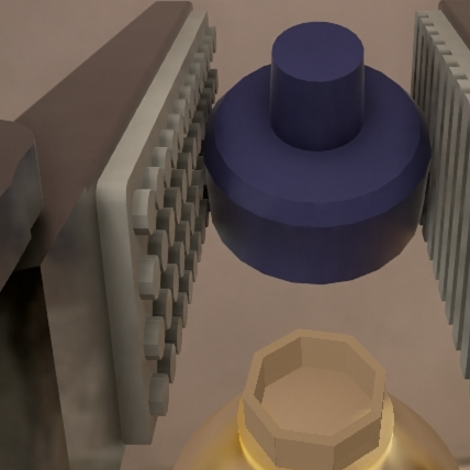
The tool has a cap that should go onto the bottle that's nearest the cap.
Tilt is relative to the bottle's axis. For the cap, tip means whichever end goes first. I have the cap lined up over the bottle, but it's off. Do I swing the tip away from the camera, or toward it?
Toward the camera.
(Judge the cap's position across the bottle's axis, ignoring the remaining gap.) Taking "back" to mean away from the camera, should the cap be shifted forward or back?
forward
